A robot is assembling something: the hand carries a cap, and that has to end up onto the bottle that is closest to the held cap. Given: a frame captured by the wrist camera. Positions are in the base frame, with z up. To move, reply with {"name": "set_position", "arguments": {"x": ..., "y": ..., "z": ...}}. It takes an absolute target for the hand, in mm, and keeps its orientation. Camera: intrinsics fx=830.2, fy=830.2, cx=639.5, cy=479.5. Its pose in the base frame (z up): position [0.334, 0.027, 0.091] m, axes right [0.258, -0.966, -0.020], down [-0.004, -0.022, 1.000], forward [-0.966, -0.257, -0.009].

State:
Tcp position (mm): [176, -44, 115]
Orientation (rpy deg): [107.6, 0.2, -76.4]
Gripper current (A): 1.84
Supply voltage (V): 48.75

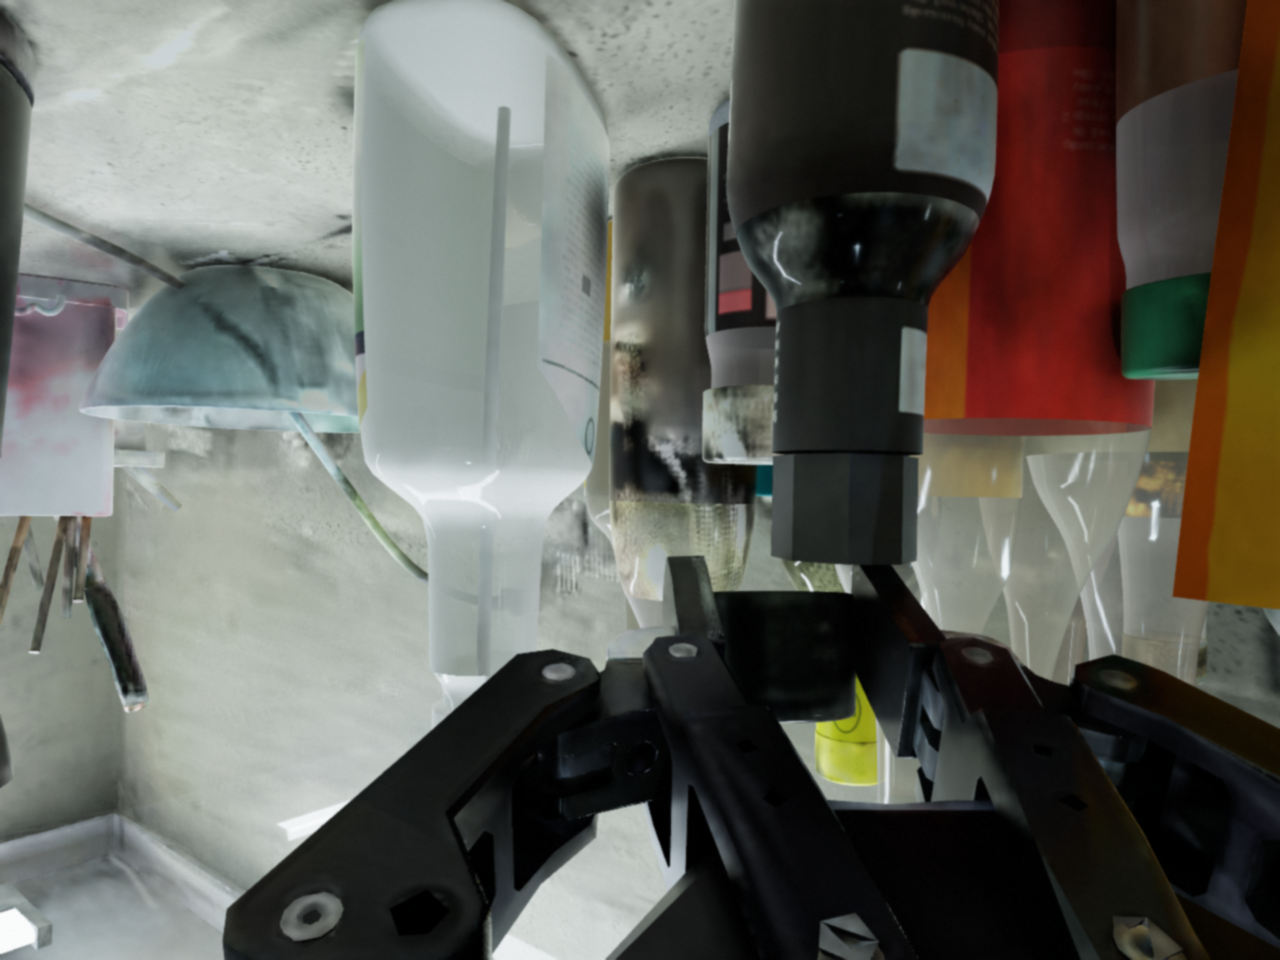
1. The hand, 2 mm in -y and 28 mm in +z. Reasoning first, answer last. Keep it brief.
Now at [176, -44, 115]
Move by [0, -2, 28]
x: 176 + 0 = 176
y: -44 - 2 = -46
z: 115 + 28 = 143
So: {"name": "set_position", "arguments": {"x": 176, "y": -46, "z": 143}}
